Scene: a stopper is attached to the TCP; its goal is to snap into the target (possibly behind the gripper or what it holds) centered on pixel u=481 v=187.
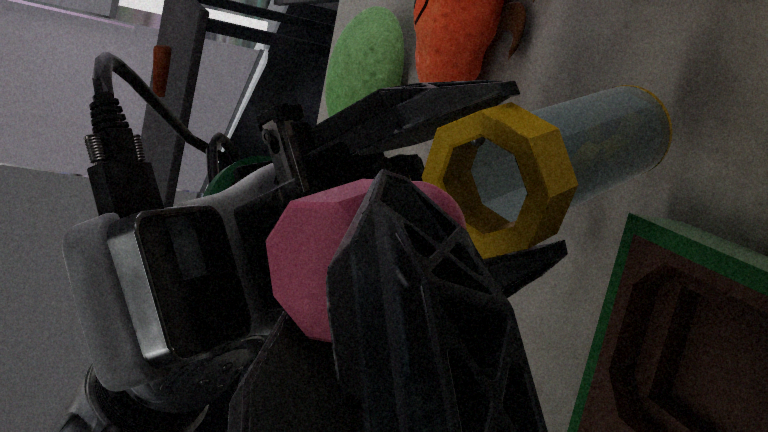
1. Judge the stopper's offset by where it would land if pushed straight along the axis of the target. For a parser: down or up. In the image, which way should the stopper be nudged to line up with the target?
up
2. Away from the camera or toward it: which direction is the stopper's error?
Toward the camera.
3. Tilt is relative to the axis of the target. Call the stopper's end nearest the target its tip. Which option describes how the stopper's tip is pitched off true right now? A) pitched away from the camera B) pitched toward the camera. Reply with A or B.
A
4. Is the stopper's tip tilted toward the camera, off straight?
No.
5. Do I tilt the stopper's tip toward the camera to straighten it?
Yes.
